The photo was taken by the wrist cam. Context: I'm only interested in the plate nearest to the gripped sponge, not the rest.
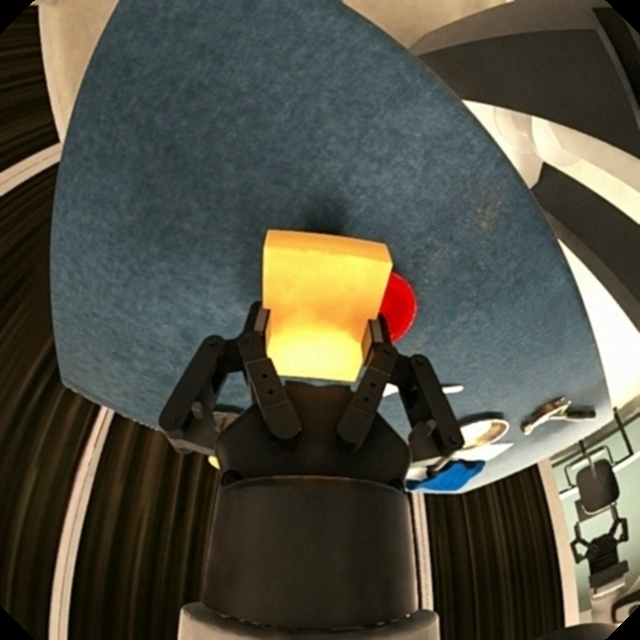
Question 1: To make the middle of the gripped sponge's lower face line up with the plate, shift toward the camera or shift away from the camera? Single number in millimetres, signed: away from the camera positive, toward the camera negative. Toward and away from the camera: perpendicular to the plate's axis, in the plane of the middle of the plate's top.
32.9

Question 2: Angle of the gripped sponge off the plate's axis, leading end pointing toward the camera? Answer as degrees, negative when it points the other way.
-3.5

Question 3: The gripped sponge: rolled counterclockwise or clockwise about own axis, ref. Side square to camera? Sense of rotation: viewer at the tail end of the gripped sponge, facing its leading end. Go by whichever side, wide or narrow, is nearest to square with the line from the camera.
Clockwise

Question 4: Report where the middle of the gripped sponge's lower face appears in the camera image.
[318, 304]

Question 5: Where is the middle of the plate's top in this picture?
[356, 315]

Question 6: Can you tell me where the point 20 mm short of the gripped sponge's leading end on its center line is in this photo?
[318, 323]

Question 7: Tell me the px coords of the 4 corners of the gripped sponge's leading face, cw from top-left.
[267, 228], [386, 241], [355, 359], [268, 351]

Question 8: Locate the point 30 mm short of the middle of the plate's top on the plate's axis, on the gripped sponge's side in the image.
[359, 343]

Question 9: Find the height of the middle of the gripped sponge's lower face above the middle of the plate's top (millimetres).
21.7 mm

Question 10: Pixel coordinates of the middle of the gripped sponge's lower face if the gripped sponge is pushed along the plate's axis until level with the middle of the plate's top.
[319, 284]

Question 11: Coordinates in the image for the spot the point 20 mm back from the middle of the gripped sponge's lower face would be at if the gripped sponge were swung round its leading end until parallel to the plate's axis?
[318, 325]
